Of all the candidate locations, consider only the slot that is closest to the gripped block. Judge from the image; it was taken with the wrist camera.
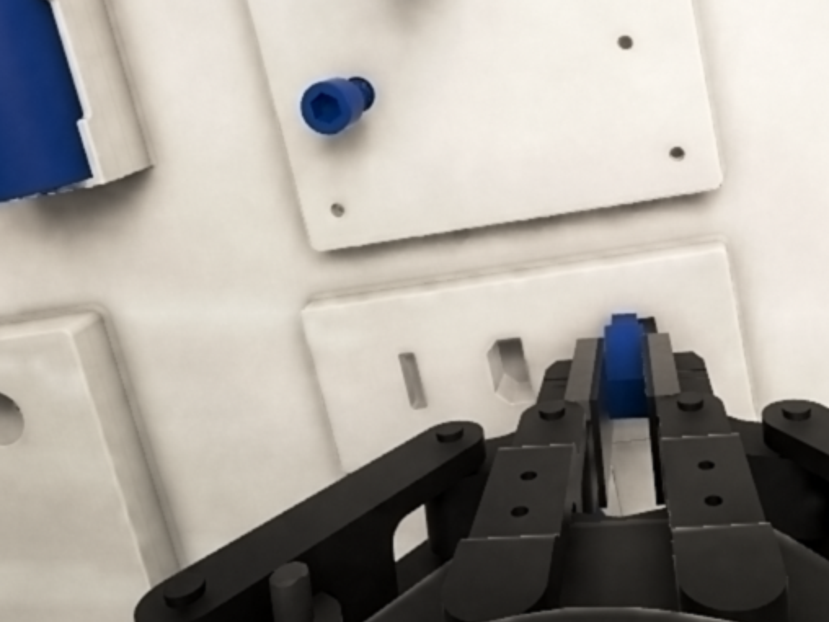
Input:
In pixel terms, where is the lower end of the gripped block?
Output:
(626,346)
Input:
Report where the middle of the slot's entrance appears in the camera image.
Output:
(646,353)
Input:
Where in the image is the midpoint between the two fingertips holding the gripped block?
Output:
(626,387)
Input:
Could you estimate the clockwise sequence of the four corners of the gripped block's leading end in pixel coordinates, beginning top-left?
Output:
(611,314), (636,313), (641,378), (616,379)
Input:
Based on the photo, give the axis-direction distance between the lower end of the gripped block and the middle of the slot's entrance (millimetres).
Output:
2 mm
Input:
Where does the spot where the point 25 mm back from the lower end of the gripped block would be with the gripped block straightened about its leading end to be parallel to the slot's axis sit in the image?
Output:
(619,398)
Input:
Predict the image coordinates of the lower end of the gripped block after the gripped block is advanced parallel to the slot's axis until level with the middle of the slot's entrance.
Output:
(626,343)
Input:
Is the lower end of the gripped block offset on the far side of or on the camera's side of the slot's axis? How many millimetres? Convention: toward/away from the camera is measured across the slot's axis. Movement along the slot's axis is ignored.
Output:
camera's side, 2 mm
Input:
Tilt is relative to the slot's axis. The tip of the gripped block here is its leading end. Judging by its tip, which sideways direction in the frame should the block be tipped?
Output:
Right
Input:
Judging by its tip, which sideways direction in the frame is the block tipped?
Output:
Left
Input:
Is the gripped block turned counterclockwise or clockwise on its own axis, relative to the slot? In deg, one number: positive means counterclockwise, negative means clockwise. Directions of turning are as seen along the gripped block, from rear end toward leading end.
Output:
-7
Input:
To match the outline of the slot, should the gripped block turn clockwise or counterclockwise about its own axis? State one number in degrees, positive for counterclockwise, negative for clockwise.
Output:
7
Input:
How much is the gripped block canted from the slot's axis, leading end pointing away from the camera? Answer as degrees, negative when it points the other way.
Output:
1
